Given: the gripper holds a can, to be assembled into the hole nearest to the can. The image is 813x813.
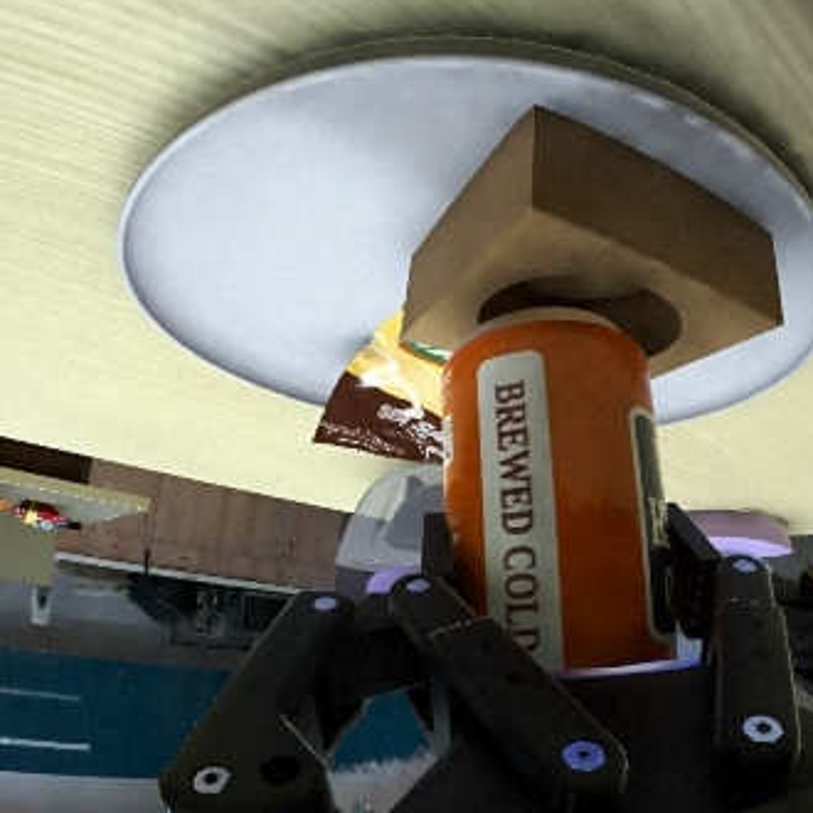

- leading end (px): (541, 347)
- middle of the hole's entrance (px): (579, 327)
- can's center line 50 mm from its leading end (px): (556, 520)
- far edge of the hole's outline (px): (575, 366)
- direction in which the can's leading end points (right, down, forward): [-0.03, -0.97, 0.24]
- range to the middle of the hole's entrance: 18.0 cm
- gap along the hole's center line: 6 mm
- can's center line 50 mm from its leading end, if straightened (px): (531, 522)
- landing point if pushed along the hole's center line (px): (542, 328)
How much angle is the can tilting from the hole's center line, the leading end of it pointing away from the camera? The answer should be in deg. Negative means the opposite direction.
2.7
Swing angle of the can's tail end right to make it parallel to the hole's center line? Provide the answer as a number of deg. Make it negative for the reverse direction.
-7.6
